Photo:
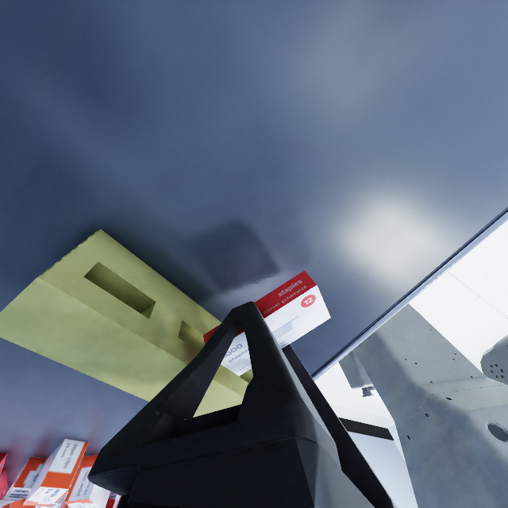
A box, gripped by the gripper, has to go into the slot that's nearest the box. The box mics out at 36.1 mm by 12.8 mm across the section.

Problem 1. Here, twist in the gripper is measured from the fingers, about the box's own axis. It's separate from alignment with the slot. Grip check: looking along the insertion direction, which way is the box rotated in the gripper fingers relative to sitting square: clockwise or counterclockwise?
Counterclockwise
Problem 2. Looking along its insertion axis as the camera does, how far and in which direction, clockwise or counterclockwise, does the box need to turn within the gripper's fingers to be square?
It needs to turn 15° clockwise in the fingers.
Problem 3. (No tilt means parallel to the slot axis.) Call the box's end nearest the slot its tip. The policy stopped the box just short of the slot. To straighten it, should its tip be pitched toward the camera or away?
Its tip should be pitched away from the camera.
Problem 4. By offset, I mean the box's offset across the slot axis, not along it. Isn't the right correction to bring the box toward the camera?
No
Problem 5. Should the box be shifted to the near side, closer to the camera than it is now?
No
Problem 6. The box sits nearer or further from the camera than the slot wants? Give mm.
Nearer, 5.8 mm.
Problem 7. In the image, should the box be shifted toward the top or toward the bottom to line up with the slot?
Toward the top
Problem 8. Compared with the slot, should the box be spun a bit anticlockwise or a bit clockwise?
clockwise
